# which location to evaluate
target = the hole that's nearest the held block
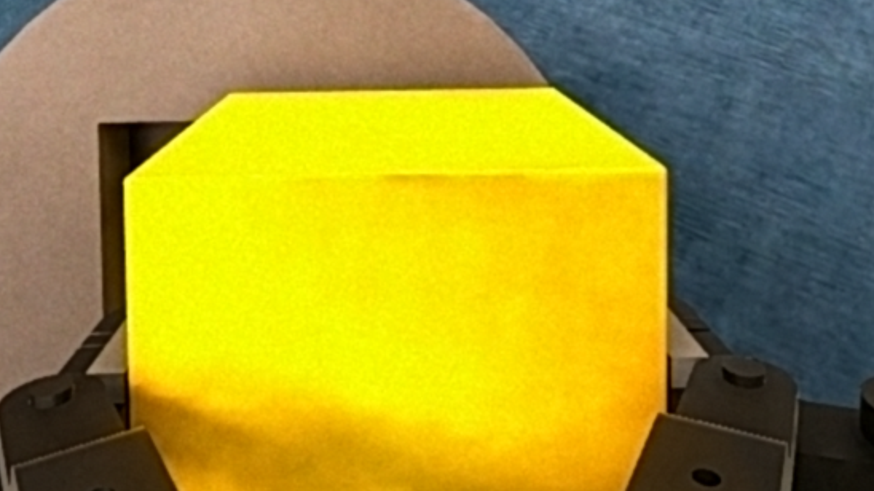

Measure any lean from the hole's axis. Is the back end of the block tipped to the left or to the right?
right
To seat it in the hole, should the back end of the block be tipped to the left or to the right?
left
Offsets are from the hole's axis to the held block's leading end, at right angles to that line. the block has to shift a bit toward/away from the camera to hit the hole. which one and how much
away, 14.4 mm
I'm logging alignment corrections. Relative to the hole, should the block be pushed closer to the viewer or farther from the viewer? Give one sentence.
It should be pushed farther from the viewer.
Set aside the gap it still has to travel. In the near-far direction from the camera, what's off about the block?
It's too near the camera.
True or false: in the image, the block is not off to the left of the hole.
True
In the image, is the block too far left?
No
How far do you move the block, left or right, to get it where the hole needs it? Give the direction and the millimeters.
25.9 mm left
